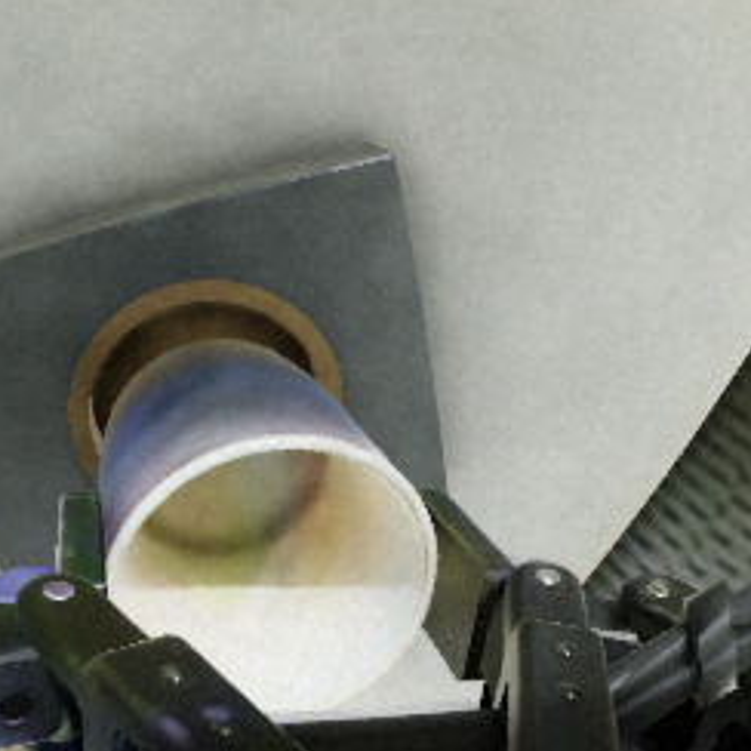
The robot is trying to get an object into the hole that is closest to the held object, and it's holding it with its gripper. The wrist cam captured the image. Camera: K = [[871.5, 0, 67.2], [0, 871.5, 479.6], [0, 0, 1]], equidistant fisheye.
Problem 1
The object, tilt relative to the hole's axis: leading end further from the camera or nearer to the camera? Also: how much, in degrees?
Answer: Further, 2°

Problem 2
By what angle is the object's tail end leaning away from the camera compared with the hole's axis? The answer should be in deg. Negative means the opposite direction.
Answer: -2

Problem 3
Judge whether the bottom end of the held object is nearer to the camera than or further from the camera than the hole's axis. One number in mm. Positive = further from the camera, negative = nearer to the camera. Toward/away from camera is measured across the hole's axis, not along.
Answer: -0.8

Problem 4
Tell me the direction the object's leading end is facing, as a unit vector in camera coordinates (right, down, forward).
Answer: [-0.01, -0.44, 0.90]

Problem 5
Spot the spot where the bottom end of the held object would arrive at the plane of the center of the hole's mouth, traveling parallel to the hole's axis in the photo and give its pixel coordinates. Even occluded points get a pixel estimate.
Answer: (208, 411)

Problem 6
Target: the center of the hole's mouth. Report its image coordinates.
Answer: (207, 414)

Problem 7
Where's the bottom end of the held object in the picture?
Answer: (215, 444)

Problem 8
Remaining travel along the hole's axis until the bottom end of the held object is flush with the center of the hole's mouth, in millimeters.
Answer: 19.2 mm

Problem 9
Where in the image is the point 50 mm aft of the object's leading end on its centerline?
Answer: (256, 551)

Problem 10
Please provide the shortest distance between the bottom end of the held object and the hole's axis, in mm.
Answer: 0.9 mm
